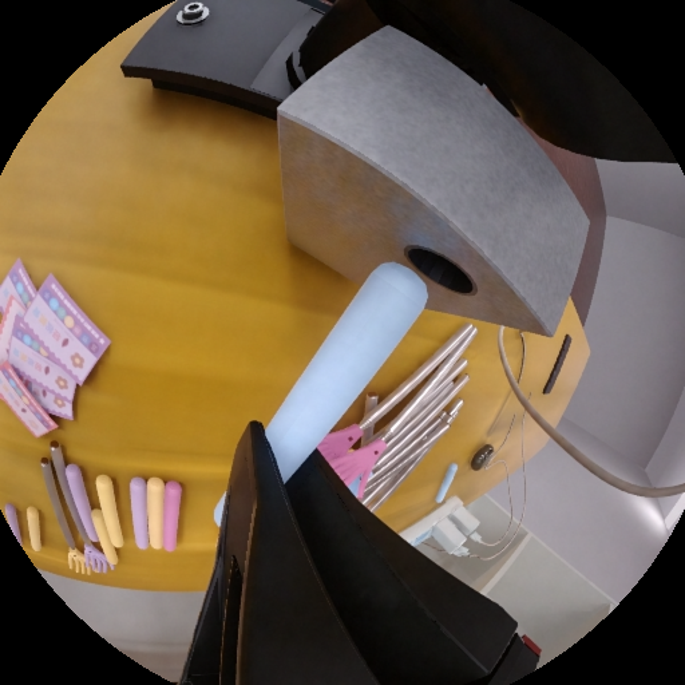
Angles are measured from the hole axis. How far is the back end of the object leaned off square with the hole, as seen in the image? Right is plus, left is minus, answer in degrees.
-4.5°

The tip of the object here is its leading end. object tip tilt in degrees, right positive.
4.5

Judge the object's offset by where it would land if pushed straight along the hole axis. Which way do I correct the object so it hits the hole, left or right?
right

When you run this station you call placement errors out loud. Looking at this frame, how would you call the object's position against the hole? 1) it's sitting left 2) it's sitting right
1

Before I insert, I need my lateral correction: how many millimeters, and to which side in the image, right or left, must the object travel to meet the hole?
5.4 mm, right

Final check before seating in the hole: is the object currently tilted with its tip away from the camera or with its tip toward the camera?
It is tilted with its tip 8.7° toward the camera.

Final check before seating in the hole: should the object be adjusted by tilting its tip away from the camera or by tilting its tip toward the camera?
It should be adjusted by tilting its tip 8.7° away from the camera.
